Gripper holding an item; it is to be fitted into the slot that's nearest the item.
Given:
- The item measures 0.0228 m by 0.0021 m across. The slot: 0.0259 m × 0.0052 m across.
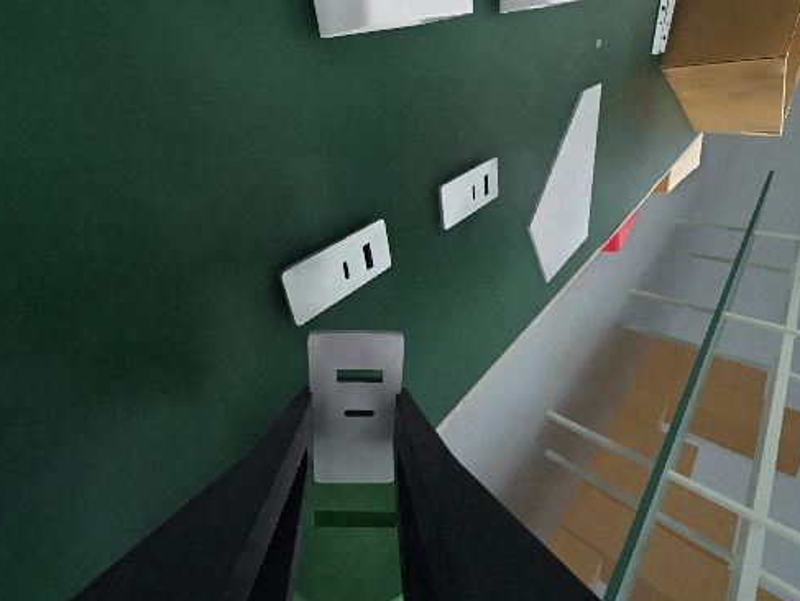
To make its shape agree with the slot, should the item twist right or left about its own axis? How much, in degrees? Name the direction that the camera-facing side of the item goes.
2° left
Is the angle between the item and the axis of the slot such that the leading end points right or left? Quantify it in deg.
1° left
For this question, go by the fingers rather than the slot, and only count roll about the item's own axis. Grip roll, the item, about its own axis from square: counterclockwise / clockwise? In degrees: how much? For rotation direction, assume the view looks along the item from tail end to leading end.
1° counterclockwise
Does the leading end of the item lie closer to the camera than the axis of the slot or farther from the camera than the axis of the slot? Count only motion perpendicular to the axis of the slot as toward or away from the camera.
closer
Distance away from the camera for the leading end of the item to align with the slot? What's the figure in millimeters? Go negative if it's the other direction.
2.6
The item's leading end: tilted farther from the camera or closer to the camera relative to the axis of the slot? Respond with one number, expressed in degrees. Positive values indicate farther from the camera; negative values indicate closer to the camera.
7
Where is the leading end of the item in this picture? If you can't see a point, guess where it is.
[354, 479]
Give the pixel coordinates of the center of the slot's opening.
[354, 518]
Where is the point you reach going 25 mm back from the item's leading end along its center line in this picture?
[355, 414]
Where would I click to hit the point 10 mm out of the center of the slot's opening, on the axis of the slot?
[354, 493]
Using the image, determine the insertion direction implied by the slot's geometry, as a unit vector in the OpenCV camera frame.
[-0.01, 0.96, 0.29]
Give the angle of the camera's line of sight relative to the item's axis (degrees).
36
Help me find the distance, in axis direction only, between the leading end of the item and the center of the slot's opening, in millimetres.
18.2
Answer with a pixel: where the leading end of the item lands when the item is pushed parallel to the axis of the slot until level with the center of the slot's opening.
[355, 527]
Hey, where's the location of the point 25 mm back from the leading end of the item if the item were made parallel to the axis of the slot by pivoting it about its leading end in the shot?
[353, 406]
